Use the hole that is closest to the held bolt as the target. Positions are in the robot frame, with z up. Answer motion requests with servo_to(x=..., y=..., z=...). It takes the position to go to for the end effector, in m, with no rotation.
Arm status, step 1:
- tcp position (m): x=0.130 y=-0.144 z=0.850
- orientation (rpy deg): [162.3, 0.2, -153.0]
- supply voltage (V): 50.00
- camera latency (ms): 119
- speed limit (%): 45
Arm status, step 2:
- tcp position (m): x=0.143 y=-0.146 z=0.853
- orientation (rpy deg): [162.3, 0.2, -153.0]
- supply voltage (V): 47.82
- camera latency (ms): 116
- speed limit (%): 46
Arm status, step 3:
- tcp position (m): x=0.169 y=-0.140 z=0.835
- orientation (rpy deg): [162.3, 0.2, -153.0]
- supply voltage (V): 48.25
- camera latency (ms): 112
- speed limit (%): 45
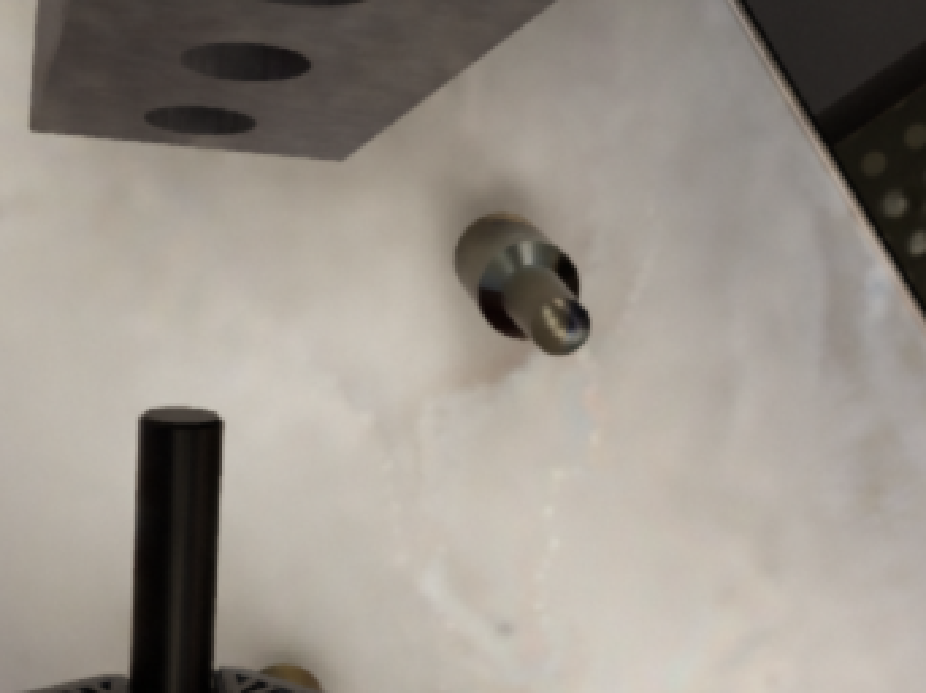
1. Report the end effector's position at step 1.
x=0.130 y=-0.144 z=0.850

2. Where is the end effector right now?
x=0.169 y=-0.140 z=0.835

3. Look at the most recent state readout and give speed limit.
45%

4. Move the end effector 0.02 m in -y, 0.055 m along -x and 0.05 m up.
servo_to(x=0.114, y=-0.160, z=0.885)
